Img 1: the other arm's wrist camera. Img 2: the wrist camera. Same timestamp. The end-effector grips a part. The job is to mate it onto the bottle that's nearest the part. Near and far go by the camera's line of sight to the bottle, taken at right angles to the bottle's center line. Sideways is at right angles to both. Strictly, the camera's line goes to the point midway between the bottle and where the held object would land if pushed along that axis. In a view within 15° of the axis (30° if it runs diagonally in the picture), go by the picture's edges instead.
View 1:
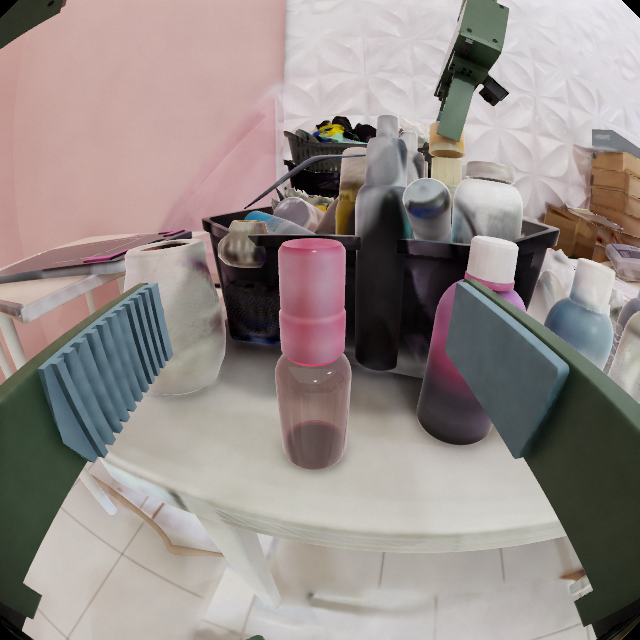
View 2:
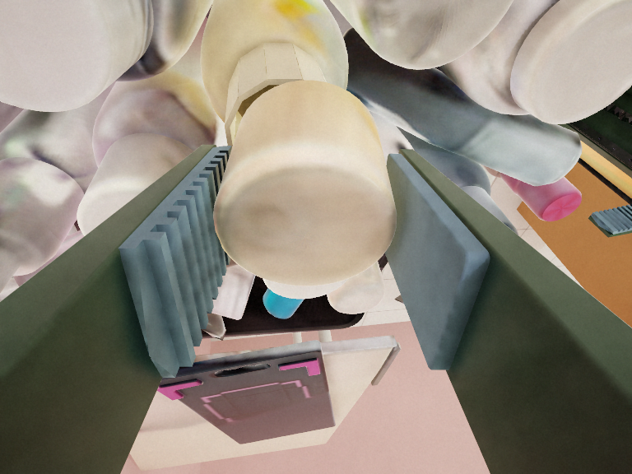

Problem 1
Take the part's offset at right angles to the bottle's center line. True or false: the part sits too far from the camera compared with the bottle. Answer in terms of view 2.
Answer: True

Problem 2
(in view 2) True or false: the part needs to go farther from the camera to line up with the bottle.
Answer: False

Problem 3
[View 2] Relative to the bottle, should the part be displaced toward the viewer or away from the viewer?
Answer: Toward the viewer

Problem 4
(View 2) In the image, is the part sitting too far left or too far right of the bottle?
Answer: Right

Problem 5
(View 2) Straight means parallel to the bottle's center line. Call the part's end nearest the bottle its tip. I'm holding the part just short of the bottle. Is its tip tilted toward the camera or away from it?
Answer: Away from the camera.

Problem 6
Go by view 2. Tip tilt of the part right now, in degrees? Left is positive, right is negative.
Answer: -7.2°
